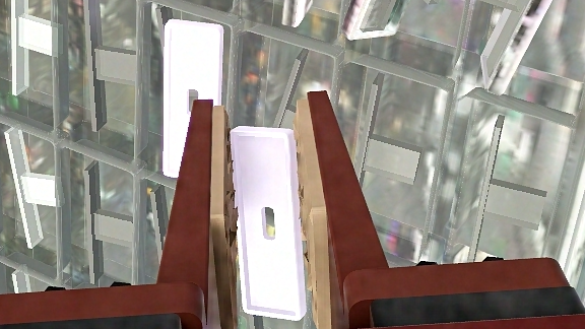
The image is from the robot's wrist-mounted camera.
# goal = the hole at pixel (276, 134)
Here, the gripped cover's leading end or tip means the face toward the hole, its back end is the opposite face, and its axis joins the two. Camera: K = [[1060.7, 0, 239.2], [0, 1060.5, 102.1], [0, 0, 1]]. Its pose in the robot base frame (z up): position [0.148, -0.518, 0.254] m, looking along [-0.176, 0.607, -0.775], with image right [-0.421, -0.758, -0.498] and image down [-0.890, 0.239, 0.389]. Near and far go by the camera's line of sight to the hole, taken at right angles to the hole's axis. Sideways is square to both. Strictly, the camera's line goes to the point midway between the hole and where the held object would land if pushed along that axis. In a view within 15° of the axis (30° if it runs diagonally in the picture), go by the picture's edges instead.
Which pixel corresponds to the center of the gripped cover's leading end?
(272, 220)
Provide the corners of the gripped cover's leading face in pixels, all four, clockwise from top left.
(235, 124), (295, 128), (307, 314), (249, 306)
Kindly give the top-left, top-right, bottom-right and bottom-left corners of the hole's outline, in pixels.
(238, 28), (334, 57), (313, 234), (226, 201)
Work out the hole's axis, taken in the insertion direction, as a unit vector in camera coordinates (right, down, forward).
[0.50, -0.39, 0.78]
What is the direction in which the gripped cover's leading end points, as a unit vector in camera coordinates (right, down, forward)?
[0.44, -0.24, 0.86]
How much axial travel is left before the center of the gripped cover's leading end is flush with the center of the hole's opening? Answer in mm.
22 mm
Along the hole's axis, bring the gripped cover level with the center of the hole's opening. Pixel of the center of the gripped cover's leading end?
(325, 167)
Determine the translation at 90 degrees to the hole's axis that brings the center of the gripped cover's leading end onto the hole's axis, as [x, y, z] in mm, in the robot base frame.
[9.4, 7.4, 0.0]
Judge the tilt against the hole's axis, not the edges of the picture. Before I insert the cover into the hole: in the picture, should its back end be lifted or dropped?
Dropped
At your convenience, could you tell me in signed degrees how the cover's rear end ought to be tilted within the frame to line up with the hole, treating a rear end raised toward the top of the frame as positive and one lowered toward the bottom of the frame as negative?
-4°
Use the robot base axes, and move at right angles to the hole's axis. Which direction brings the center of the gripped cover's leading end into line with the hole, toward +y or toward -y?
+y
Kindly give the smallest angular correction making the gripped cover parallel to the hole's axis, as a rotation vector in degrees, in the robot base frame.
[-7, -7, 0]
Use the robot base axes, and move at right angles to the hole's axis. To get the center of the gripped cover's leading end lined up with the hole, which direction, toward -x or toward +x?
+x
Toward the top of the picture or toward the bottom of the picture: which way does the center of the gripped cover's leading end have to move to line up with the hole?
Up
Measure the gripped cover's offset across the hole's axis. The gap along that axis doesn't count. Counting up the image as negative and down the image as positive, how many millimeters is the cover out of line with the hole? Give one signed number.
+12 mm
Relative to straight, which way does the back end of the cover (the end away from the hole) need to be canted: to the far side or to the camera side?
Far side
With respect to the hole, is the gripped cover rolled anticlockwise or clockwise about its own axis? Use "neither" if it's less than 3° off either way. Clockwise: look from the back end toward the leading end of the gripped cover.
Anticlockwise
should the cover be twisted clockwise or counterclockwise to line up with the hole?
clockwise
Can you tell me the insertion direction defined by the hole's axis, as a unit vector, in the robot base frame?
[0.00, 0.00, -1.00]
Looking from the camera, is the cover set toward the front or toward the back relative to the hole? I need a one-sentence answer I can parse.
It is set toward the front.
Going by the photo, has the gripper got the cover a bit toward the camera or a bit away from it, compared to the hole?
A bit toward the camera, 3 mm.
